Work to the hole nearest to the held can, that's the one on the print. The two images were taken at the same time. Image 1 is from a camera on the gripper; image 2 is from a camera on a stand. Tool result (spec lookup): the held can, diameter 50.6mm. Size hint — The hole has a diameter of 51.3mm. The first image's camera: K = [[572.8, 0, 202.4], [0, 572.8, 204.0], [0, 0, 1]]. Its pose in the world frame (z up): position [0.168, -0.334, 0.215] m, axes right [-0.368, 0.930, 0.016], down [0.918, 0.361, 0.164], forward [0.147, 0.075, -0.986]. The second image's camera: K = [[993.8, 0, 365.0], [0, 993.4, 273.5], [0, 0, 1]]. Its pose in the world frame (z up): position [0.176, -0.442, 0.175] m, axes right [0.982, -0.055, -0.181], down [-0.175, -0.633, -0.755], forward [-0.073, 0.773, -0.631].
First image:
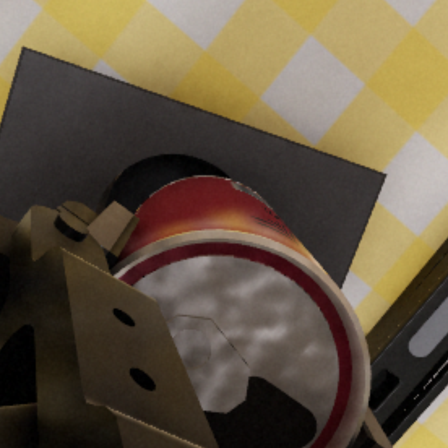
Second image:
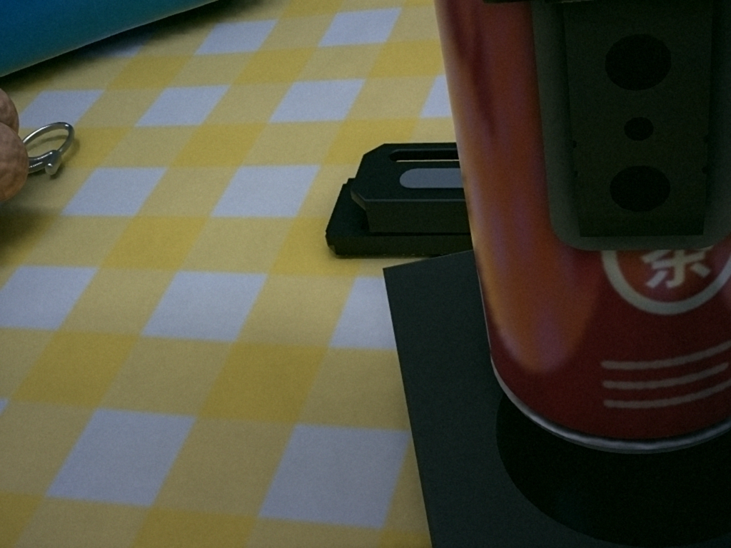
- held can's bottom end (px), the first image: (204, 256)
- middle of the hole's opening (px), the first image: (173, 234)
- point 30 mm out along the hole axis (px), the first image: (169, 258)
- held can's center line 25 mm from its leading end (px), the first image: (206, 279)
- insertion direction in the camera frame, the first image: [-0.02, -0.16, 0.99]
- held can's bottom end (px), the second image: (631, 346)
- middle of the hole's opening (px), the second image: (641, 422)
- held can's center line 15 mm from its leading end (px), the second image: (629, 284)
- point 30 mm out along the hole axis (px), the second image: (640, 297)
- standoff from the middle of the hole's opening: 7.8 mm
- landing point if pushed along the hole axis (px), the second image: (632, 376)
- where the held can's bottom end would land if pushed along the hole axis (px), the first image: (204, 250)
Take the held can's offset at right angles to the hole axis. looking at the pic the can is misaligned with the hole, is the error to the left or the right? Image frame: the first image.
to the right
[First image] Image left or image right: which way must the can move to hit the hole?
Image left
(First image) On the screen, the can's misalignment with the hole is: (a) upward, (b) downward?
(b) downward
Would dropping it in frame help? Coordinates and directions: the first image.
No
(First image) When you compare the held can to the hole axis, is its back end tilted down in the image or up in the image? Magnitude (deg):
1 deg up
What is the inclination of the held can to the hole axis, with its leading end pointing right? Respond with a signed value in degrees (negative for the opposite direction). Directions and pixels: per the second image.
1
